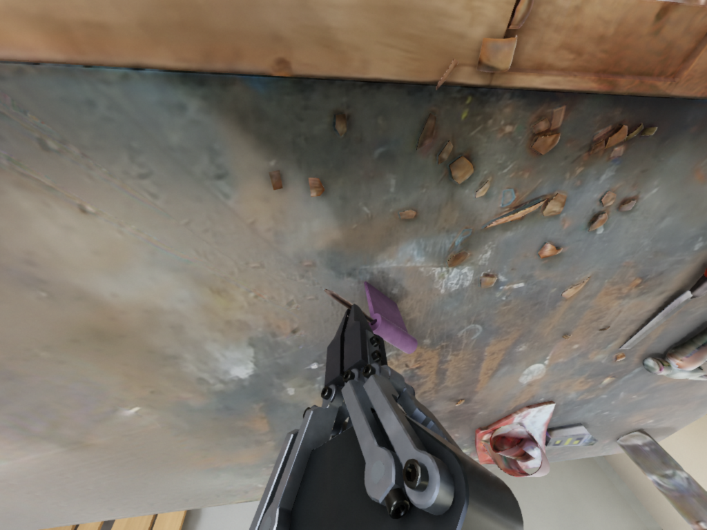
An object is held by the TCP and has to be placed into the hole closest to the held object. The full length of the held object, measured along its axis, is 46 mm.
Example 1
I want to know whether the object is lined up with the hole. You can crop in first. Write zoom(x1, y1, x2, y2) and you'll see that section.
zoom(320, 270, 420, 370)
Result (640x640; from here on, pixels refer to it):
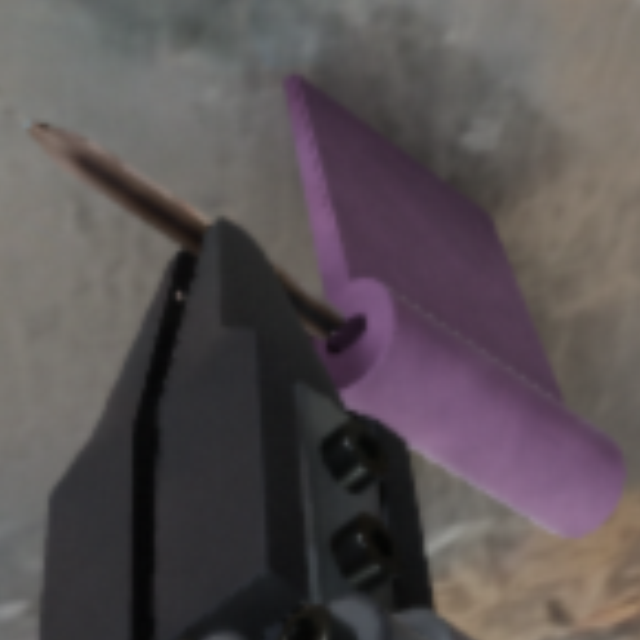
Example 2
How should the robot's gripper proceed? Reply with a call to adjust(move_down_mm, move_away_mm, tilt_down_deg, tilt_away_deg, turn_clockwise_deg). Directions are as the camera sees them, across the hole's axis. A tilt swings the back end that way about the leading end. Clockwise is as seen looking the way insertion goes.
adjust(-0.1, -2.4, 1, -4, 0)
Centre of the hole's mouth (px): (346, 334)
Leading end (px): (334, 327)
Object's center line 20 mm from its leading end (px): (208, 244)
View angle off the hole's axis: 52°
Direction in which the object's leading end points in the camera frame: [0.74, 0.56, 0.38]
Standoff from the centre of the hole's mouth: 0.2 mm
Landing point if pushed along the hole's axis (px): (335, 328)
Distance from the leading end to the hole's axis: 2.4 mm
